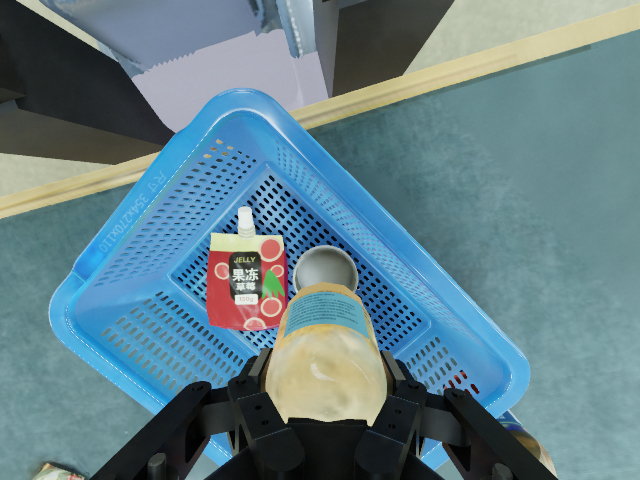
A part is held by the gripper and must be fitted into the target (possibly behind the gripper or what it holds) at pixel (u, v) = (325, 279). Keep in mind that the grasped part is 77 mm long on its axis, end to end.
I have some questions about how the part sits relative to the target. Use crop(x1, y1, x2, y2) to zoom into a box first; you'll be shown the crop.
crop(170, 210, 430, 470)
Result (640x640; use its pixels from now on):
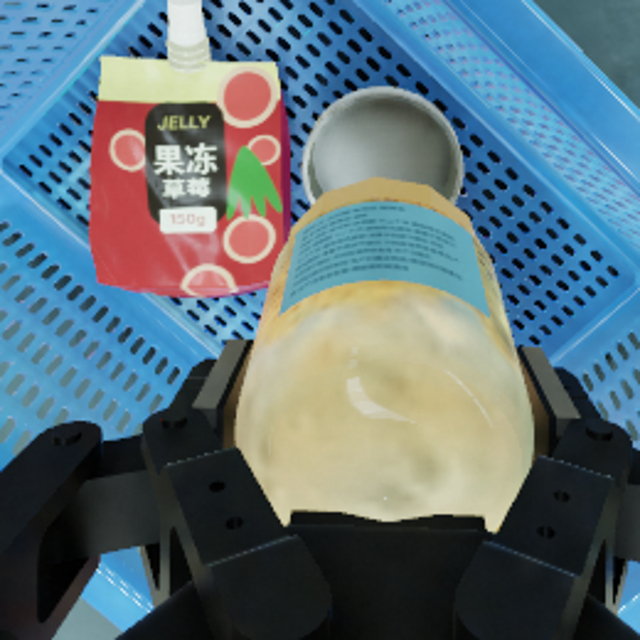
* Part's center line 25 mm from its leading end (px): (383, 319)
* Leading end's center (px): (383, 266)
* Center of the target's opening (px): (382, 171)
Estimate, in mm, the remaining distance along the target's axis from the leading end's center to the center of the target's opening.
Unclear from this far: probably 74 to 103 mm. A closer look would settle it.
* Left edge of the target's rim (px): (307, 171)
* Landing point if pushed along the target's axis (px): (382, 179)
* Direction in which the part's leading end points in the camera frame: [0.02, -0.32, 0.95]
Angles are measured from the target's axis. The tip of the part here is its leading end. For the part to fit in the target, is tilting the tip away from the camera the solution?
Yes
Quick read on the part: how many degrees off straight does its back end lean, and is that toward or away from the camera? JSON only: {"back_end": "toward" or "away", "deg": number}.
{"back_end": "away", "deg": 8}
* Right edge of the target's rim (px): (457, 170)
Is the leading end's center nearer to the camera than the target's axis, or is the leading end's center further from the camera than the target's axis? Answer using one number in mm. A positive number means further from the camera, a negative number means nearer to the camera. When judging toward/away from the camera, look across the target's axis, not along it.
+4
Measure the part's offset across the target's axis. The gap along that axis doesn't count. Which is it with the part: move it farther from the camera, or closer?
Move it closer to the camera, 4 mm.
